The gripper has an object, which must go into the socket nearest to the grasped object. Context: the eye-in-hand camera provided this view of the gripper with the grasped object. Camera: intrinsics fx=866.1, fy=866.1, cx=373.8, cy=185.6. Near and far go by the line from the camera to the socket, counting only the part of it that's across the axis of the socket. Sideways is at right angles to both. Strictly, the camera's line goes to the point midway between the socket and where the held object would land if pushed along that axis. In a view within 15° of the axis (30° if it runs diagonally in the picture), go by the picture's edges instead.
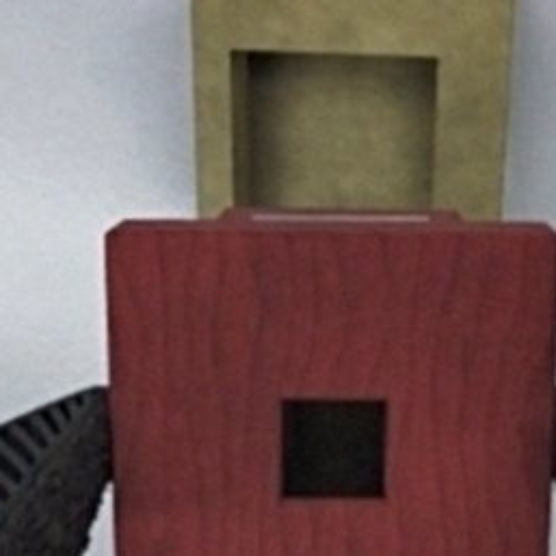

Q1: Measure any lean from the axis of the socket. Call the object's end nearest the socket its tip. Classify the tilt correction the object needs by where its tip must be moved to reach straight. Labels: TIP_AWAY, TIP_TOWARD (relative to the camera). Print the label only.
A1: TIP_TOWARD
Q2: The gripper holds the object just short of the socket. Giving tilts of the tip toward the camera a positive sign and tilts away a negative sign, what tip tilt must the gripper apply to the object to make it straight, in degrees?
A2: +10°
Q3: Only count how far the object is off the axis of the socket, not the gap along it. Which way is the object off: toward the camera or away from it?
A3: Away from the camera, 22.6 mm.
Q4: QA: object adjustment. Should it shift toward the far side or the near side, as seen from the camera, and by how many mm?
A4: Near side, 22.6 mm
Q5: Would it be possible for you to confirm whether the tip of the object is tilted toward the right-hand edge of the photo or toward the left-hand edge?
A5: It is tilted toward the left-hand edge.
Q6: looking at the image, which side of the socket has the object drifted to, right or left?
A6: right
